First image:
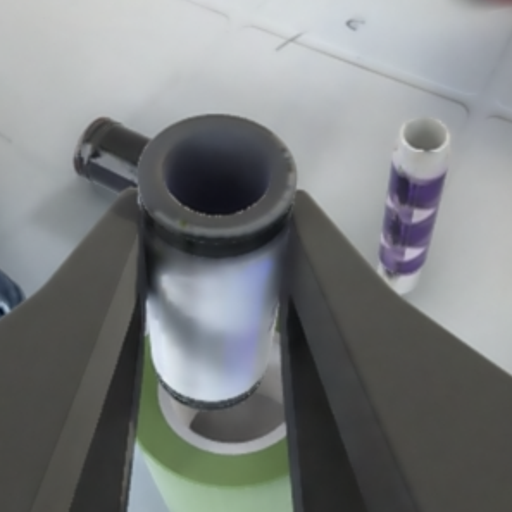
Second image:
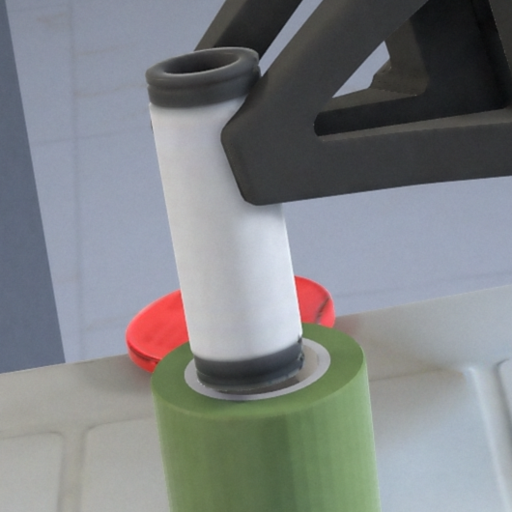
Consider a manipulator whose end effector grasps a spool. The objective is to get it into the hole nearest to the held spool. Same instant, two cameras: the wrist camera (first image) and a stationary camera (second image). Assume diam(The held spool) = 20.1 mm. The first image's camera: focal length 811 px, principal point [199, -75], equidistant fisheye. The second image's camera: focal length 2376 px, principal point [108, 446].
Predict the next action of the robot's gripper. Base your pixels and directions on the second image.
Swing the spool's top 5 degrees closer to the camera, pivoting on its bottom. Shift the spool 1 mm right and 5 mm farther from the camera. Then slide it straight in.
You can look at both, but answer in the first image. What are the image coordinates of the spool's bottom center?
[210, 362]
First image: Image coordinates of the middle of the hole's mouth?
[233, 385]
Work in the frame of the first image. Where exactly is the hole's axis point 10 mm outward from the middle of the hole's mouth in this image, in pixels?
[230, 362]
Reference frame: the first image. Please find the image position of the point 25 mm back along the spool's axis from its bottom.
[213, 296]
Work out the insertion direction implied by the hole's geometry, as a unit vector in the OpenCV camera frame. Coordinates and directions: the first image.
[0.09, 0.83, 0.55]
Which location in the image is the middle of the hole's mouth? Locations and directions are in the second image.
[257, 366]
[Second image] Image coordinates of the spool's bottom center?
[251, 370]
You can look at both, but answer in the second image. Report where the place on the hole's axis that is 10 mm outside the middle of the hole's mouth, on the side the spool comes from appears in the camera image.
[250, 317]
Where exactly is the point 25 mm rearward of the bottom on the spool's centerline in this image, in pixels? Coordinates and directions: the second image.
[229, 238]
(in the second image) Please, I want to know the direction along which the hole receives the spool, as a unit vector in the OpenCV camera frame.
[0.14, 0.88, 0.45]
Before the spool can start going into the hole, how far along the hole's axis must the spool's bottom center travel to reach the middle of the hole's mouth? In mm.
2 mm
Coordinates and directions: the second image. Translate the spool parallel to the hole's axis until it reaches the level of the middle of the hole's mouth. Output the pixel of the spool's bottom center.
[252, 380]
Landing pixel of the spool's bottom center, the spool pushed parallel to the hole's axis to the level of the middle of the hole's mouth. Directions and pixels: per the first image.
[211, 367]
